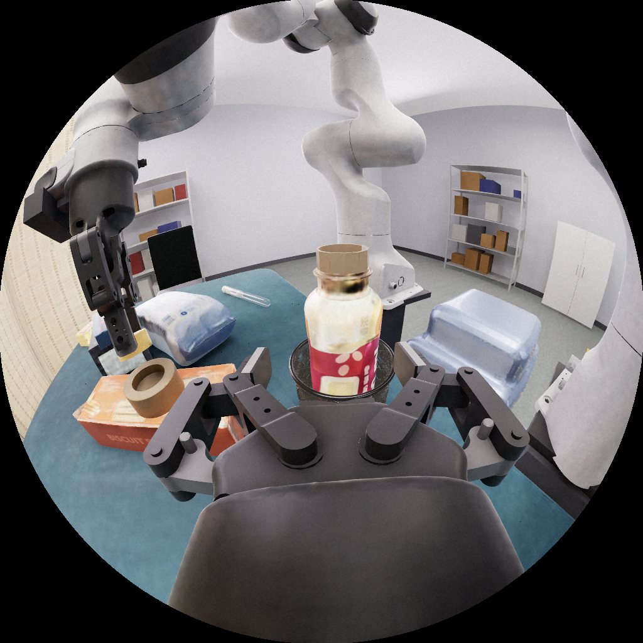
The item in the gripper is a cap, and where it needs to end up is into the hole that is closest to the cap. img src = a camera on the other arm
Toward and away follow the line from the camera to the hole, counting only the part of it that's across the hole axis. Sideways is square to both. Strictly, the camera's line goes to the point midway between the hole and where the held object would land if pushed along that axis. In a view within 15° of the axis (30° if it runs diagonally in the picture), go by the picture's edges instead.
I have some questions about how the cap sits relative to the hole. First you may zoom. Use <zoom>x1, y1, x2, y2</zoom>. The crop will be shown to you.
<zoom>90, 320, 190, 420</zoom>
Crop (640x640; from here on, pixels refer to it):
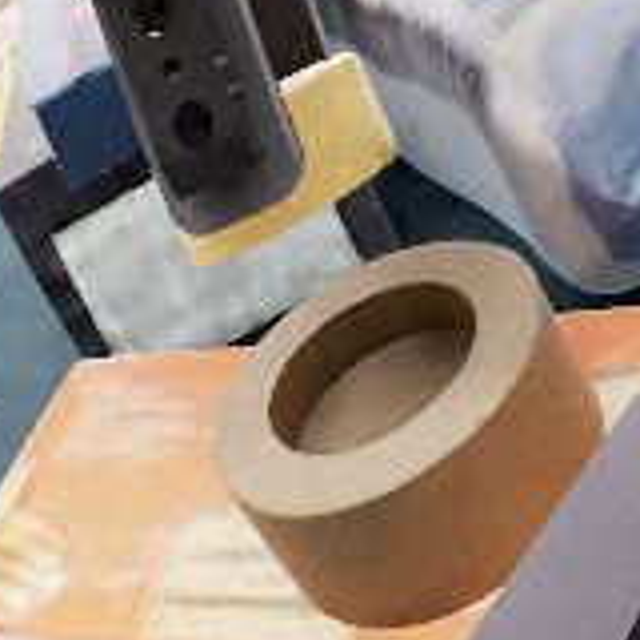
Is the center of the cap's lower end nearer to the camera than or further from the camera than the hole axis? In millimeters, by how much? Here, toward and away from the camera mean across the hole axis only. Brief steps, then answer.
Bottom at (296,205), hole at (370,364)
Gap along the axis ≈ 27.9 mm
Pushed straight in, it lands at (371,346)
Its miss has a component of 14.3 px further from the camera
Scale that way ≈ 3.04 px/mm
Offset = 14.3 / 3.04 = 4.7 mm
=> 4.7 mm further
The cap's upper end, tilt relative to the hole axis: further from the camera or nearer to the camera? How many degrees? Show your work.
If it were straight, the cap would be seen about 67° from end-on
It's seen about 83° from end-on
Its upper end leans 83 - 67 = 16° further from the camera, so its bottom points nearer to the camera
=> 16° further
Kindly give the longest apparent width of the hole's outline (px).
238
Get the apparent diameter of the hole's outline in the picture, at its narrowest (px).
129
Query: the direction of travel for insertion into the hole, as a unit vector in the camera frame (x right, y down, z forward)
[0.05, 0.87, 0.49]
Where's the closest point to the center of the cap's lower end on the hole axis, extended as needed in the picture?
(292,221)
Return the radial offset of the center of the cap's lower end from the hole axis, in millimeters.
5.0
